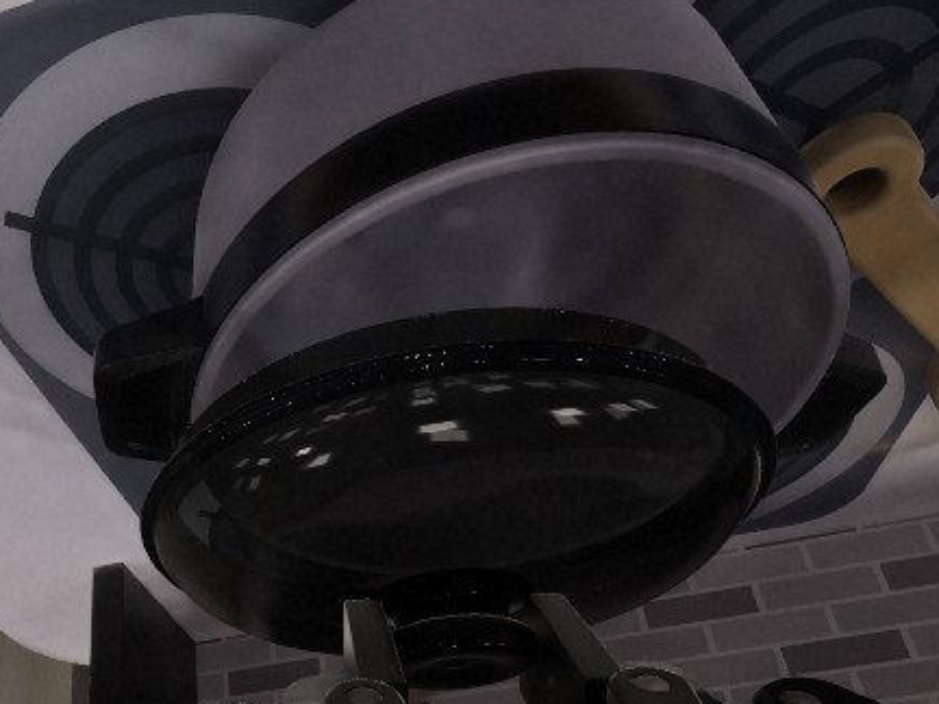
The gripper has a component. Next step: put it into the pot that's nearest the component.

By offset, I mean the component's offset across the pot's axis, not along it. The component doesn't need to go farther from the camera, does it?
No, it doesn't.
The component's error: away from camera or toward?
Away from the camera.
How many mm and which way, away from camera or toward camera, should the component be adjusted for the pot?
3.9 mm toward the camera.
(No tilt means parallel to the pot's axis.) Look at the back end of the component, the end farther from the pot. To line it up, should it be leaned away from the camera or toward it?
Toward it
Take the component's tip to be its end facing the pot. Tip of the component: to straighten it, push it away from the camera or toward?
Away
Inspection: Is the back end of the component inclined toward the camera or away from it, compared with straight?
The back end is inclined 4.4° away from the camera.
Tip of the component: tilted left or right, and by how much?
Right by 3.7°
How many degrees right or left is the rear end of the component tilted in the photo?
3.7° left.
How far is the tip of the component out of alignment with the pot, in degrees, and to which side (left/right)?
3.7 degrees, right
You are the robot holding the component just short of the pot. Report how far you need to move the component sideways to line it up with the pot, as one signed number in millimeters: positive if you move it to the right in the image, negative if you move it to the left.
+14.8 mm
